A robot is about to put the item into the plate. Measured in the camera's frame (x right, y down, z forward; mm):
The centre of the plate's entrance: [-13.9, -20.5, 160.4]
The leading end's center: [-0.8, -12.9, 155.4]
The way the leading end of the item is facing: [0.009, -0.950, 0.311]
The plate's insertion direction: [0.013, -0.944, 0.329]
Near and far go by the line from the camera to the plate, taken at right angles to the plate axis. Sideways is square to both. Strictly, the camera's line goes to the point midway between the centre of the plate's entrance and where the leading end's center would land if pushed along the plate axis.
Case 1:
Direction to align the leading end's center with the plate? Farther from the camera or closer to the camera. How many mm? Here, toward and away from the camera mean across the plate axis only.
Farther, 3 mm
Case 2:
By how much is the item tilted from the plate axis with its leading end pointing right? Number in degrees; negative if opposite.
0
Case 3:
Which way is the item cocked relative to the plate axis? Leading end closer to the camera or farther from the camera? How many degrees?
Closer, 1°
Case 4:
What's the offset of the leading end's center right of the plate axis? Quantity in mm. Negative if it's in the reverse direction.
+13
